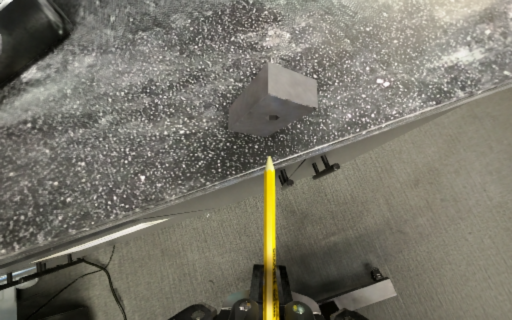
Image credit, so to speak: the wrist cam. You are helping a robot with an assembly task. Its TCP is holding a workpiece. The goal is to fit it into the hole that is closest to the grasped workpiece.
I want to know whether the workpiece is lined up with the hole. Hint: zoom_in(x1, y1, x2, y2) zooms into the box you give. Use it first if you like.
zoom_in(200, 80, 320, 200)
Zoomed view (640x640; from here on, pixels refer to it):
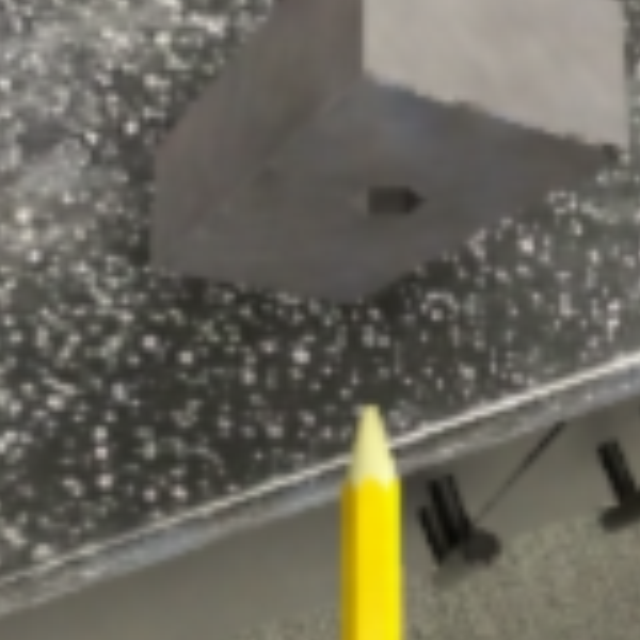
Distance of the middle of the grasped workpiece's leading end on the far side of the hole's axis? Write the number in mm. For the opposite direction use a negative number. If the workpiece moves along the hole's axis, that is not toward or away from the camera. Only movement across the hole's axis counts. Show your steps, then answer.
Leading end at (370, 404), hole at (386, 201)
Gap along the axis ≈ 30.5 mm
Pushed straight in, it lands at (370, 189)
Its miss has a component of 12.3 px towards the camera
Scale that way ≈ 2.98 px/mm
Offset = 12.3 / 2.98 = 4.1 mm
Answer: -4.1
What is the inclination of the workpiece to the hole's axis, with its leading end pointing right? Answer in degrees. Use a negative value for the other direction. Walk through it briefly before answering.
Leading end at (370, 404)
20 mm back along its center line: (370, 556)
If it were straight, that would be at (371, 555)
The difference has a component of 0.5 px left
At about 7.76 px/mm, that's 0.5 / 7.76 = 0.1 mm
Its rear end leans asin(0.1 / 20) = 0° that way
Answer: 0
